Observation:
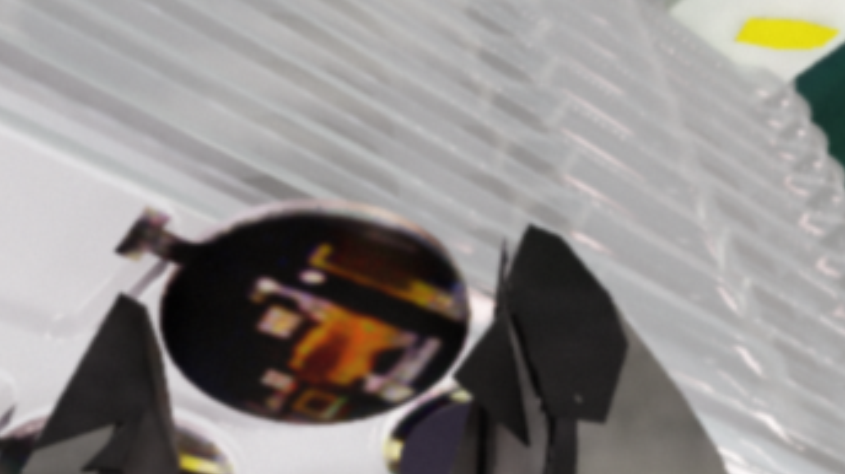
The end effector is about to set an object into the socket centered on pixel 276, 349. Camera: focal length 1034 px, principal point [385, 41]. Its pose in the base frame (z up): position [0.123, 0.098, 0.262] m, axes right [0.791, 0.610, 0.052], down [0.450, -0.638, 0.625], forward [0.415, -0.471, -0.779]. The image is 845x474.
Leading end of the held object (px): [316, 311]
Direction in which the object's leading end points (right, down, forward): [-0.04, -0.55, 0.84]
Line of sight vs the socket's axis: 55°
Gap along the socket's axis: 7 mm
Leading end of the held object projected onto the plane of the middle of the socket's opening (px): [316, 276]

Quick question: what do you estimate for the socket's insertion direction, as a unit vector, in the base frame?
[0.00, 0.00, -1.00]

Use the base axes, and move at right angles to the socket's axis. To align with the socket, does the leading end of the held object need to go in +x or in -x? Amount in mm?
+x, 5 mm

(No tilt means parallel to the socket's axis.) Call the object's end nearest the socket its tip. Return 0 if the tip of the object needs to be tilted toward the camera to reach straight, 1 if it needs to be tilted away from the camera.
0

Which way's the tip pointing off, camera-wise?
Away from the camera.

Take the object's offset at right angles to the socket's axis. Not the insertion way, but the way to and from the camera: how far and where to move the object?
19 mm farther from the camera

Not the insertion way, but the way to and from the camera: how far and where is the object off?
19 mm too close to the camera
